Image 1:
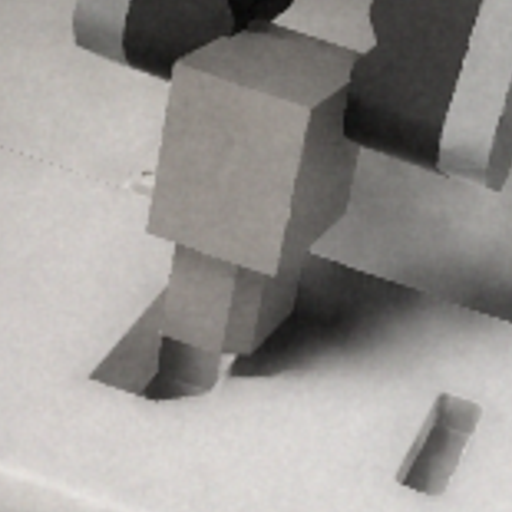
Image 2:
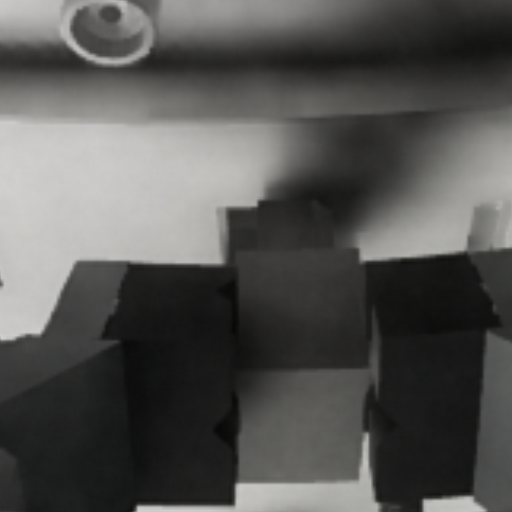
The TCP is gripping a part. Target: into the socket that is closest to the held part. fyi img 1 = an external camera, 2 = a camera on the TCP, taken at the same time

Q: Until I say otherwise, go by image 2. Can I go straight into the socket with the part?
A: Not yet. Tilt the part's tail end 9° away from the viewer, pivoting on its leading end. Shift the part 3.6 mm to the left and 3.9 mm away from the viewer. Then slide it straight in.
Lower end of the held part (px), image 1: [231, 319]
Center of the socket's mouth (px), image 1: [178, 346]
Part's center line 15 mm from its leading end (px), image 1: [260, 173]
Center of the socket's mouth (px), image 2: [263, 253]
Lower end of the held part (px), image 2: [294, 250]
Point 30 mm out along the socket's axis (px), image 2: [265, 481]
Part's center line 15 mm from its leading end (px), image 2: [297, 348]
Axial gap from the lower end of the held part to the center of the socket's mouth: 2.3 mm
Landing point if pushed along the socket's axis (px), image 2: [293, 234]
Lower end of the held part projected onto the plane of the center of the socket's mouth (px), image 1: [228, 338]
